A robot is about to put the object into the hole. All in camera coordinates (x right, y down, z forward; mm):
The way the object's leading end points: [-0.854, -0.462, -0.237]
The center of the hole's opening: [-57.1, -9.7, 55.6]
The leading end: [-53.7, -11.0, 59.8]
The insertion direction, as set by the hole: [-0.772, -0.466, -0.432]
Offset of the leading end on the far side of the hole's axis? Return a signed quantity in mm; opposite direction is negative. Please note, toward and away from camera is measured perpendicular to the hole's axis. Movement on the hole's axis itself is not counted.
2.0

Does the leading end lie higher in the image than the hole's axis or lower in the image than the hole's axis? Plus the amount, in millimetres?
higher, 3.4 mm

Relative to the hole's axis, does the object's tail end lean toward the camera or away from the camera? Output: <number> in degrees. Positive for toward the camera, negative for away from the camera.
12
